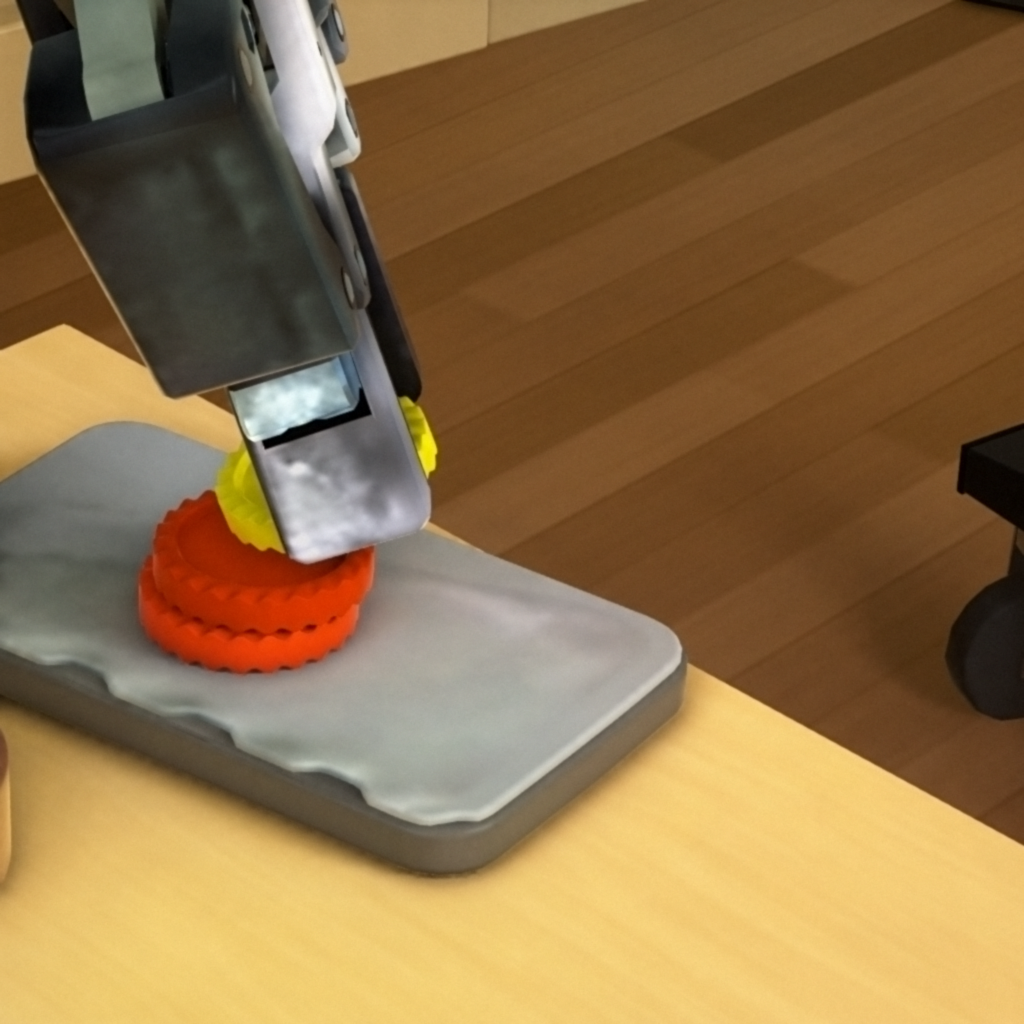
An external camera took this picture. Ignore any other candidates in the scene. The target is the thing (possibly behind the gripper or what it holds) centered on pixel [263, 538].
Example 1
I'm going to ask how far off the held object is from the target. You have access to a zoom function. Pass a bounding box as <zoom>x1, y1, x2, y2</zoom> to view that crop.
<zoom>10, 120, 620, 730</zoom>
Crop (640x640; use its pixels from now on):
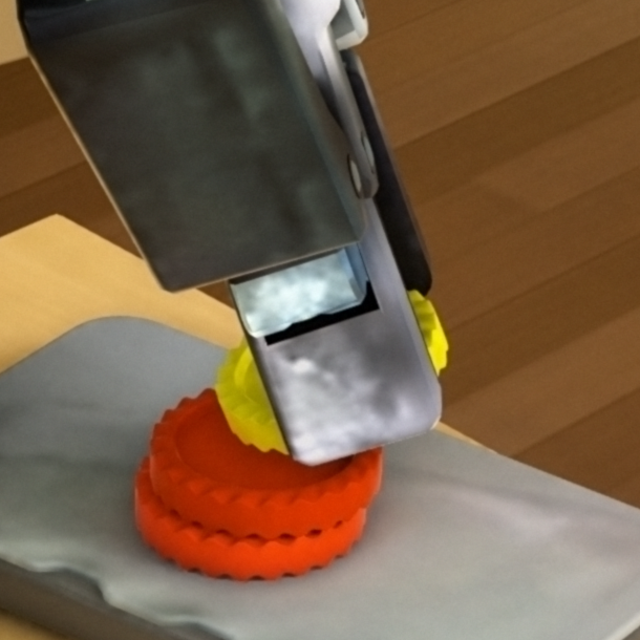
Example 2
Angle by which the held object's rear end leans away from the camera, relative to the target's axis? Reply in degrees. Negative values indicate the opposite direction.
-1.0
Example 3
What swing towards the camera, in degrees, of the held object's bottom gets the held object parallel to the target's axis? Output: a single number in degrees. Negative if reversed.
+1.0
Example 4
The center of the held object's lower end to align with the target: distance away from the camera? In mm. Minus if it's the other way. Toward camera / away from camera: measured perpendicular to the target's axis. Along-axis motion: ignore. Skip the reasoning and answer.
-1
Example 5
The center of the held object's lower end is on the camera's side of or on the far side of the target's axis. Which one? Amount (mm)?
1 mm to the far side
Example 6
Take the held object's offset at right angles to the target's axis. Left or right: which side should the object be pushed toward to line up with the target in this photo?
left
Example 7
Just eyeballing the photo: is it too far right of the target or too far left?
It's too far right.
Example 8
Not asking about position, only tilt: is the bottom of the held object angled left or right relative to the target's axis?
right
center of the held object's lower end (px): [338, 384]
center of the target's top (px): [266, 438]
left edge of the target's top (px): [149, 436]
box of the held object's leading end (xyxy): [230, 316, 448, 455]
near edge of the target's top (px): [264, 502]
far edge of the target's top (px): [268, 378]
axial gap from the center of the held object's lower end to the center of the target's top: 8 mm
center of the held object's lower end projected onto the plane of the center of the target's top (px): [337, 435]
